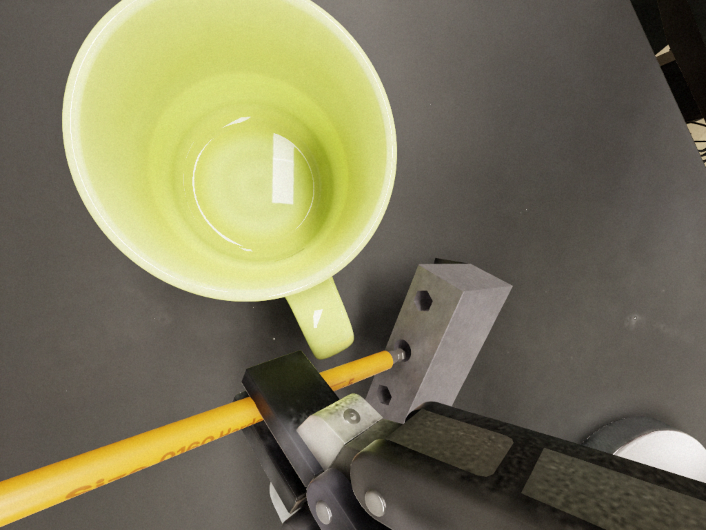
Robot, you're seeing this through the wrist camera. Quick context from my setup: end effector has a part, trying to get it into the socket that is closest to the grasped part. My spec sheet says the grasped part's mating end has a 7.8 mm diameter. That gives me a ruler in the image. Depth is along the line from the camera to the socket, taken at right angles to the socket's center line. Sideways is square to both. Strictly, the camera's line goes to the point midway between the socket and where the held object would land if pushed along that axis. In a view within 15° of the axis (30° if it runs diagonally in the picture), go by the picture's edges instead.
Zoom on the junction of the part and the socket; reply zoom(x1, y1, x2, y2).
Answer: zoom(340, 320, 440, 420)
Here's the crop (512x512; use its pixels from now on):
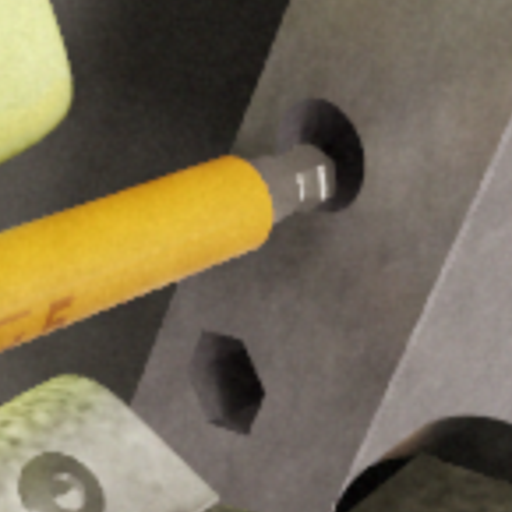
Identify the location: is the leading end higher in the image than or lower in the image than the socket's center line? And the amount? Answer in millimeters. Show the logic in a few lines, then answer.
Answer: Leading end at (319, 171), socket at (319, 155)
Gap along the axis ≈ 0.5 mm
Pushed straight in, it lands at (322, 170)
Its miss has a component of 15.8 px toward the bottom of the picture
Scale that way ≈ 11.78 px/mm
Offset = 15.8 / 11.78 = 1.3 mm
=> Lower, 1.3 mm
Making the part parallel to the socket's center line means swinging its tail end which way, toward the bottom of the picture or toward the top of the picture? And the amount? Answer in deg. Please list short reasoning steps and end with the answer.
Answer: Leading end at (319, 171)
30 mm back along its center line: (76, 263)
If it were straight, that would be at (67, 243)
The difference has a component of 21.4 px toward the bottom of the picture
At about 13.71 px/mm, that's 21.4 / 13.71 = 1.6 mm
Its tail end leans asin(1.6 / 30) = 3° that way, so its leading end points toward the top of the picture
=> Up, 3°
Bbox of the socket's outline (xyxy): [276, 97, 364, 212]
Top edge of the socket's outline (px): (302, 98)
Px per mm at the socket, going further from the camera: 8.5
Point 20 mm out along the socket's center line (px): (160, 198)
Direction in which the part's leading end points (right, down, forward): [0.72, -0.05, 0.70]
